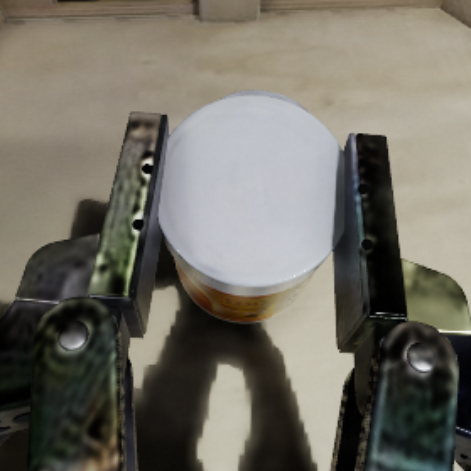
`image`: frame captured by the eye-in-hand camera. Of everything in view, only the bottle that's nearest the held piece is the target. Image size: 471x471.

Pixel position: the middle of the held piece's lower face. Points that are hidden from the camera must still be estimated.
[250, 200]
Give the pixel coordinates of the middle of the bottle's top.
[258, 143]
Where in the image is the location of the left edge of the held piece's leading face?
[158, 188]
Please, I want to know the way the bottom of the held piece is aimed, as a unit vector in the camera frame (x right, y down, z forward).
[-0.07, 0.39, 0.92]
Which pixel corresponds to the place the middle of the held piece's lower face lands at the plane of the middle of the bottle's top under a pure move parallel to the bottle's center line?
[247, 226]
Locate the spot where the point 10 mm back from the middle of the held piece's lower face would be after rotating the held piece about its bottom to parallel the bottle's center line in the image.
[252, 181]
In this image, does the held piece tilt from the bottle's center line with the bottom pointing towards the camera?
No
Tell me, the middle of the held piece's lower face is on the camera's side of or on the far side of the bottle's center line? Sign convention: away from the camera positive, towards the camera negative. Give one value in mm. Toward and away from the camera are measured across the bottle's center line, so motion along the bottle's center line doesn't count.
-23
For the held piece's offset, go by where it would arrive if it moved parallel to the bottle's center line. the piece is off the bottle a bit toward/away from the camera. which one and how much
toward, 23 mm
